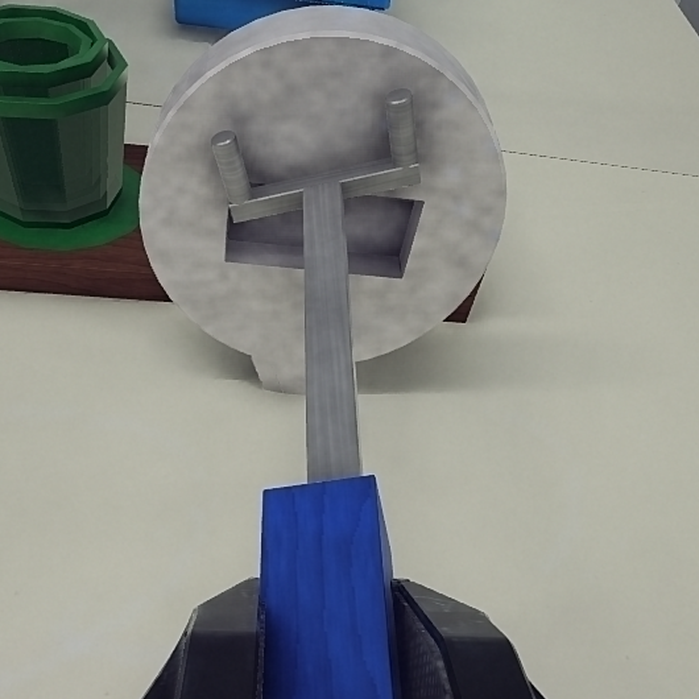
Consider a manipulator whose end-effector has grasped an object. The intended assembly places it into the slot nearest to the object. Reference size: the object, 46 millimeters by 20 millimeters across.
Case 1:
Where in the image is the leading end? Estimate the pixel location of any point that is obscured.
(316, 152)
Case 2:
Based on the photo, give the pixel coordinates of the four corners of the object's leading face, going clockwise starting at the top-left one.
(211, 133), (411, 85), (418, 170), (234, 210)
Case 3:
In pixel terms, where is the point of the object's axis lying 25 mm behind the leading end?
(318, 211)
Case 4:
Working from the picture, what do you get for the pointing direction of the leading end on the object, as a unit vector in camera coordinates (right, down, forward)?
[0.02, -0.80, 0.60]
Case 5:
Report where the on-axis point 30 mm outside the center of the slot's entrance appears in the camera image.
(323, 305)
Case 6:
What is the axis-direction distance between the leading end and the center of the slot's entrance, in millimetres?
1.8
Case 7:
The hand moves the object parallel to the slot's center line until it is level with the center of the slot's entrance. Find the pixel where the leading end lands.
(316, 148)
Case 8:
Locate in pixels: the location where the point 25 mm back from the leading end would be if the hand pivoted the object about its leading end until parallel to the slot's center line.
(319, 211)
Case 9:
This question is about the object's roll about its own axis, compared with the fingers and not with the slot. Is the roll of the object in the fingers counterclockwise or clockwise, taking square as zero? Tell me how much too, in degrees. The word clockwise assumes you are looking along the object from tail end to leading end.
15° counterclockwise
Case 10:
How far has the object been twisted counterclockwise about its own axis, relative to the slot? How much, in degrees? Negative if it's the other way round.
20
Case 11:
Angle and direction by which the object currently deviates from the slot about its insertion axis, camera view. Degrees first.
20° counterclockwise
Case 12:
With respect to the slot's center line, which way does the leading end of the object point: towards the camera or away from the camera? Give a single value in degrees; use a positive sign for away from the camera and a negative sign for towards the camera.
0
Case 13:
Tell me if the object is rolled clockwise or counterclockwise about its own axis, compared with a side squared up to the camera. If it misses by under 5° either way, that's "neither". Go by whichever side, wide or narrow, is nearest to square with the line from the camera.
counterclockwise
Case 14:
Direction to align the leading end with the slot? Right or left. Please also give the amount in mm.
0.1 mm right
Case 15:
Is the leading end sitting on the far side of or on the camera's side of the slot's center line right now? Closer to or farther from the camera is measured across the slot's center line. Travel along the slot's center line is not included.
camera's side
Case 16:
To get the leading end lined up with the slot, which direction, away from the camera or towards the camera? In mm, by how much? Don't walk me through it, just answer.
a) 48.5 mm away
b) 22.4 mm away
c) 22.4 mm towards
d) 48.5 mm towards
b
